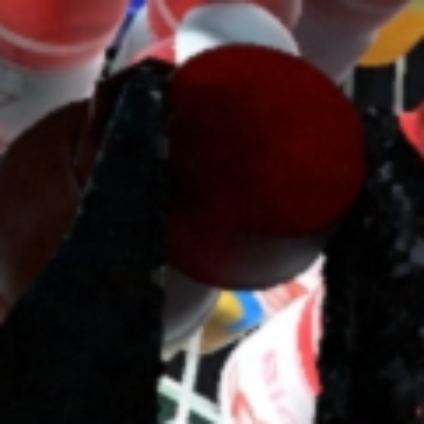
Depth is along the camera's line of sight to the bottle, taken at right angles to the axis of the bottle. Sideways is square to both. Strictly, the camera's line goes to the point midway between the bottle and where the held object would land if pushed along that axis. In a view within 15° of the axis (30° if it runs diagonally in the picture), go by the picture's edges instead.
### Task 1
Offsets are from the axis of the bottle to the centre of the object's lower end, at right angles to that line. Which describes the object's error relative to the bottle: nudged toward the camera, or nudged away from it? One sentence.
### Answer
It's nudged toward the camera.
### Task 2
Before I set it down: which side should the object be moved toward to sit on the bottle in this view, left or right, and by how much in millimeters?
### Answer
Left, 12.9 millimeters
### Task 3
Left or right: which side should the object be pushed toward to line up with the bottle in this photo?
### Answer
left
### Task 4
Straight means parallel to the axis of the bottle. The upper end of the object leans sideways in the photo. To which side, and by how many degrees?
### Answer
Left, 5°
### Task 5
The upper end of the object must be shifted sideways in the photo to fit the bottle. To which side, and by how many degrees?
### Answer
Right, 5°
